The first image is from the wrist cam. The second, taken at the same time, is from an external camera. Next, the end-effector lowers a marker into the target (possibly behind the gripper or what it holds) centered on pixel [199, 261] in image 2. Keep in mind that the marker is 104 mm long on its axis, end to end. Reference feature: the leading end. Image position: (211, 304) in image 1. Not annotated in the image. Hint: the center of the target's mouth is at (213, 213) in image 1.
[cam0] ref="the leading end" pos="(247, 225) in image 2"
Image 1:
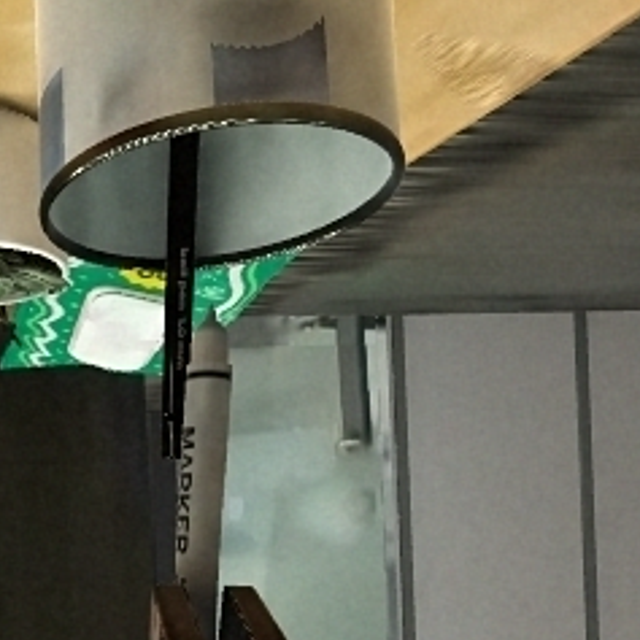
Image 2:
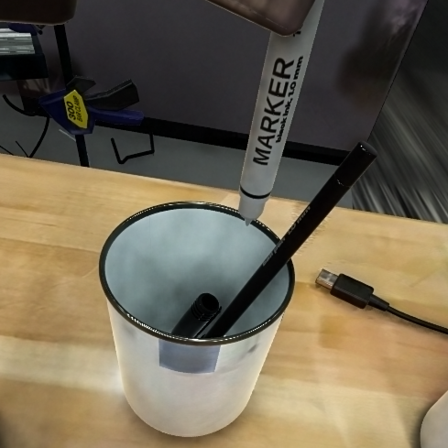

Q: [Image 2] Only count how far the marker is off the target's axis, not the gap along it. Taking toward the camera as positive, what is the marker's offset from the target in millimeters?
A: -7.3 mm
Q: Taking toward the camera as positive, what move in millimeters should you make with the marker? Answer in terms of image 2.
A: 7.3 mm
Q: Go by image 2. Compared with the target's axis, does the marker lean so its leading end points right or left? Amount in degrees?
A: Left, 1°
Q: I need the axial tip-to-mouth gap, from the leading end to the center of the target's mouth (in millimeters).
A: 14.5 mm
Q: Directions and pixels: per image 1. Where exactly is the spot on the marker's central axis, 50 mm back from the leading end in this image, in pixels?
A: (201, 515)
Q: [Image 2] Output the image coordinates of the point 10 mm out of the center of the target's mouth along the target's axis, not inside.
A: (201, 241)
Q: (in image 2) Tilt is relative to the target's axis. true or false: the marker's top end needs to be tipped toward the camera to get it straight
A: false
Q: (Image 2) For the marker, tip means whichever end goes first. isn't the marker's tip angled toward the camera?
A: no
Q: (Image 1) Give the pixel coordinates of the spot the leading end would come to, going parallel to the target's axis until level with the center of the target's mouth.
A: (208, 242)
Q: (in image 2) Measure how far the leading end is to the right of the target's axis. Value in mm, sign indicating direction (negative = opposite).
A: 15.4
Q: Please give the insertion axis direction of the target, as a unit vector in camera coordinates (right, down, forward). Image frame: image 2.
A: [-0.10, 0.59, 0.80]
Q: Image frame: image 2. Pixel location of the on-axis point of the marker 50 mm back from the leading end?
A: (280, 86)
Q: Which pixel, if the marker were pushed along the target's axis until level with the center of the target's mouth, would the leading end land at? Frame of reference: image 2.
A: (241, 254)
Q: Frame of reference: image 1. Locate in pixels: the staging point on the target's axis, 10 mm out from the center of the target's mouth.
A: (215, 260)
